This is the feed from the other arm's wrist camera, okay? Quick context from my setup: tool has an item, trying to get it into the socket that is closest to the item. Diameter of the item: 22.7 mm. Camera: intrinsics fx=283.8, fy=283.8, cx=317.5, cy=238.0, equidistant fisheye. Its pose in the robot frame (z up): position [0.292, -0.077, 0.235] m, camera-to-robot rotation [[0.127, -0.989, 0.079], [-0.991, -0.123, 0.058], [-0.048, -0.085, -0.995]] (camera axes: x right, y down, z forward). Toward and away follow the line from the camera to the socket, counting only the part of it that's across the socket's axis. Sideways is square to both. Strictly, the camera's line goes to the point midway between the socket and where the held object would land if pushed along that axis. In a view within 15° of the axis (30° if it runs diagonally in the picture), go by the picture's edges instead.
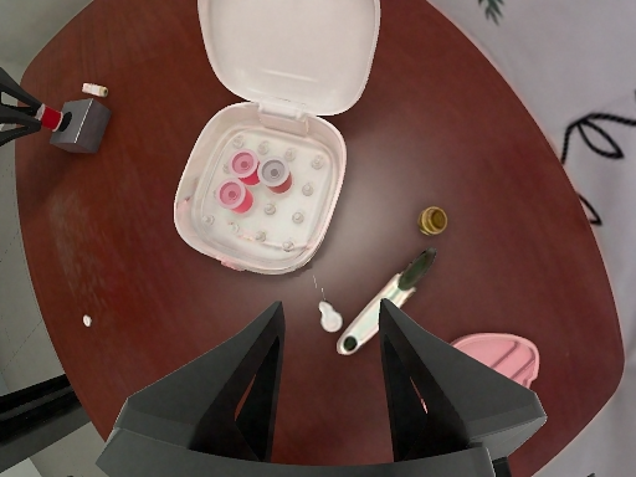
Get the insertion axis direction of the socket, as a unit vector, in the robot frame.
[0.00, 0.00, -1.00]
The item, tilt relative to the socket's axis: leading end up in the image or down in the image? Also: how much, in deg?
4° up
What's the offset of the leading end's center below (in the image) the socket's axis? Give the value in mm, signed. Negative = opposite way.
3.9
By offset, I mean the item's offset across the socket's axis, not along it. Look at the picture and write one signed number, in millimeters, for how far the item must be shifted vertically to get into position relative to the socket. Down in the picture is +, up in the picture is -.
-3.9 mm
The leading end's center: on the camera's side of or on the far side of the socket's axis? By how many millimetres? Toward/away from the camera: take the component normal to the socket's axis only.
Unclear from this view: probably between 1.0 mm to the camera's side and 13.0 mm to the far side. A closer look or another angle would help.
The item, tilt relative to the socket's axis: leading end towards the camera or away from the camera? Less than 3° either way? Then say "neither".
Towards
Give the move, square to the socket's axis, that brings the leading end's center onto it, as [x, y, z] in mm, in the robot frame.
[3.1, -2.9, 0.0]
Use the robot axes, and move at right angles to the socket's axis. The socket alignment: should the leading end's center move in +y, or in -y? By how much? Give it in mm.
Can't tell exactly from this view: somewhere between 8.0 mm -y and 3.0 mm +y. I'd look again from closer, or from another side.
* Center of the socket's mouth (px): [65, 121]
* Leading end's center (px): [58, 121]
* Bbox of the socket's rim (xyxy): [58, 111, 71, 132]
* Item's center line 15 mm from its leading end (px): [47, 117]
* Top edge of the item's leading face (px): [62, 112]
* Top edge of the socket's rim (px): [70, 111]
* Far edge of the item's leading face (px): [55, 120]
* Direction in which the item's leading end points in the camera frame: [0.20, 0.07, 0.98]
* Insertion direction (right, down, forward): [0.05, 0.09, 1.00]
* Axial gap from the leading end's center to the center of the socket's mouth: 8.1 mm
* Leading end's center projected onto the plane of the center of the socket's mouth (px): [62, 124]
